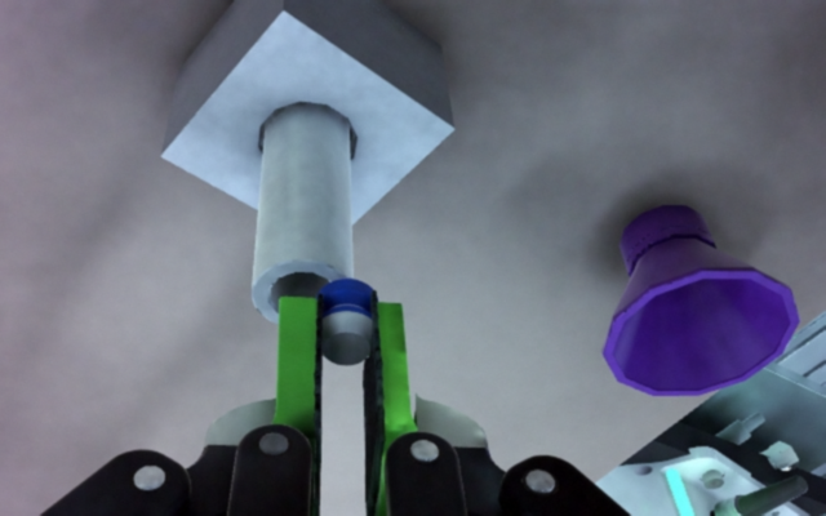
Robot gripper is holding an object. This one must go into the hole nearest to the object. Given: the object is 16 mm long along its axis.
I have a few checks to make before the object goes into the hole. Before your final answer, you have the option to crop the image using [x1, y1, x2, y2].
[210, 150, 500, 440]
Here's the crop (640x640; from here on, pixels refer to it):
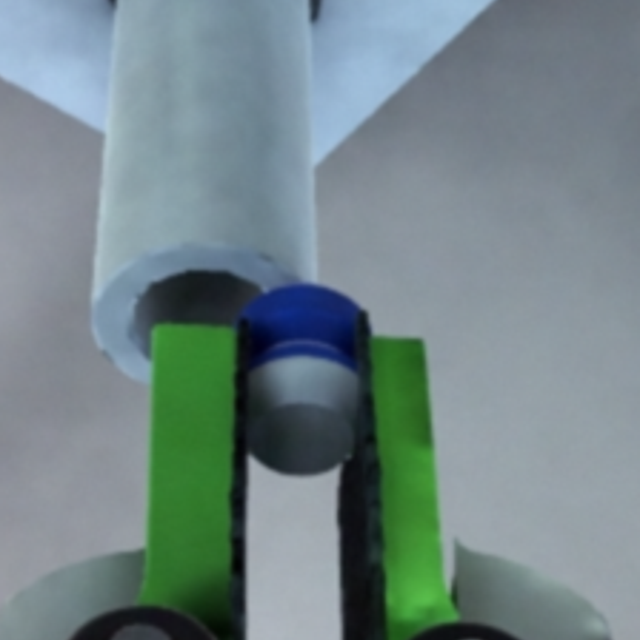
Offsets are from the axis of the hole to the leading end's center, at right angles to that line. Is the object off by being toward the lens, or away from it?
Toward the lens, 5.4 mm.
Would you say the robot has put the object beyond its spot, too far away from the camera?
No
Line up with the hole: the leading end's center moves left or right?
left
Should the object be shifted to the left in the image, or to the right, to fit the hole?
It should be shifted to the left.
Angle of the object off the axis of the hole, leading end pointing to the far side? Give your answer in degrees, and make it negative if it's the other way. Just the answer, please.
4.3
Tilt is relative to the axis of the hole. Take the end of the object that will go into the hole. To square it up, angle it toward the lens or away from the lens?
Toward the lens
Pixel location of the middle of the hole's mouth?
[205, 324]
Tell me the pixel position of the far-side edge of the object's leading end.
[301, 363]
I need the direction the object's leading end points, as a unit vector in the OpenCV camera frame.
[-0.05, -0.64, 0.76]
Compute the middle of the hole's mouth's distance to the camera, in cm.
20.4 cm
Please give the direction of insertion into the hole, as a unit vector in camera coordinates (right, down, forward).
[-0.06, -0.70, 0.71]
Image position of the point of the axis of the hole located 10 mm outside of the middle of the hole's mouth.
[203, 401]
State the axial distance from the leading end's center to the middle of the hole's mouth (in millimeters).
4.5 mm
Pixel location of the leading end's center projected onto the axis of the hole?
[204, 357]
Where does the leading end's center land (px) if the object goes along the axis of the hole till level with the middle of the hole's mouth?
[302, 285]
